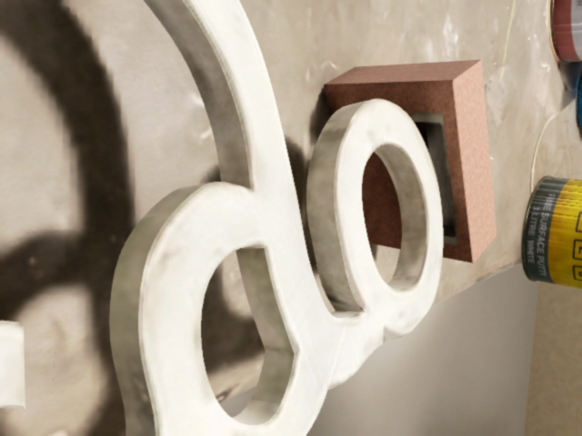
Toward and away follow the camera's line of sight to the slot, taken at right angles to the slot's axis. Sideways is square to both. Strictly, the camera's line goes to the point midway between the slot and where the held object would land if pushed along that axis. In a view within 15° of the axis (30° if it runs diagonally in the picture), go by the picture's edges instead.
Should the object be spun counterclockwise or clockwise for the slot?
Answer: Clockwise
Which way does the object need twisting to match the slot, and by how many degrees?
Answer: Clockwise, 10°
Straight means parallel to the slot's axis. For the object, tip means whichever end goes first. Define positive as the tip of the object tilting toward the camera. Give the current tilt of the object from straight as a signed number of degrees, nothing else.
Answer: -9
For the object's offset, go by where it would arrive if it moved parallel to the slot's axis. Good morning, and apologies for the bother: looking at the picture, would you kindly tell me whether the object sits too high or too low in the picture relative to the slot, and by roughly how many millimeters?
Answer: Too high, by 6.1 mm
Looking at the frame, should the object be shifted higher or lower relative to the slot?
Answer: Lower
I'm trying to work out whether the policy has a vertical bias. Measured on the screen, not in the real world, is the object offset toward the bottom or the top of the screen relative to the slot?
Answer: Top
